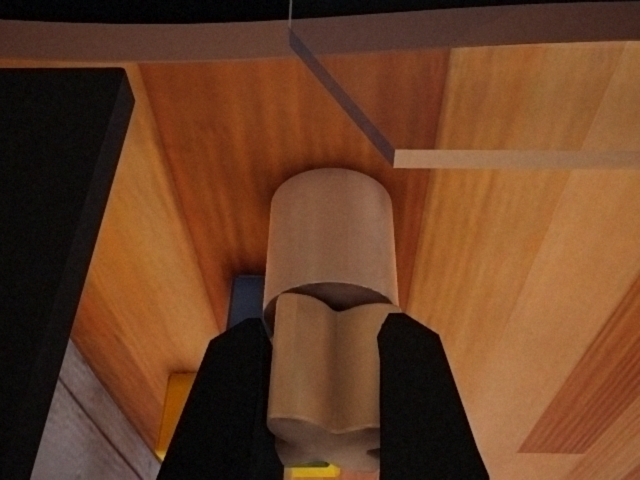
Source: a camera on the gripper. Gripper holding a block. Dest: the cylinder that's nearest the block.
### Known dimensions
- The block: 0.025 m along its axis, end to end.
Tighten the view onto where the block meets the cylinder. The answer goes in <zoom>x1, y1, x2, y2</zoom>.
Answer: <zoom>240, 220, 500, 480</zoom>
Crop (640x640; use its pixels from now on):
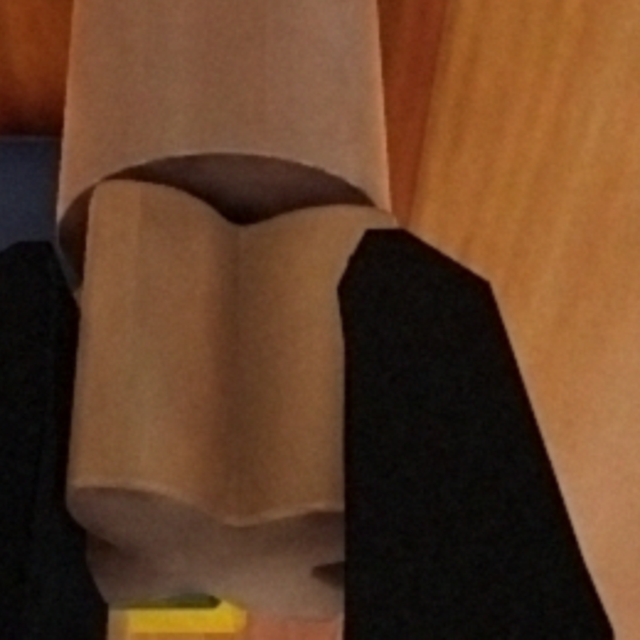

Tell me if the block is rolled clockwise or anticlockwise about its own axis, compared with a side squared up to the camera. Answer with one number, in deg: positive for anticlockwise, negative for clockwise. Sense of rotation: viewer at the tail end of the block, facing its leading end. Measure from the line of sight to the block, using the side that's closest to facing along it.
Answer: -9.7

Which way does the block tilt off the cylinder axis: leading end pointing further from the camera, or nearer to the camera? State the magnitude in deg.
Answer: further, 1.2°

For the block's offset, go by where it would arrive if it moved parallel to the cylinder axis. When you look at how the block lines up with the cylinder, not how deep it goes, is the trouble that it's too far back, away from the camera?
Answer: No
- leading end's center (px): (222, 266)
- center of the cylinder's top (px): (223, 245)
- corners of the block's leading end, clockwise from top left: (95, 170), (403, 207), (330, 347), (63, 319)
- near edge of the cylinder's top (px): (224, 153)
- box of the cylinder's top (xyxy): [57, 154, 392, 321]
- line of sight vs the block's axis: 60.2°
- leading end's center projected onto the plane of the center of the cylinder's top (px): (223, 240)
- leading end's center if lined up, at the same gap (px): (223, 270)
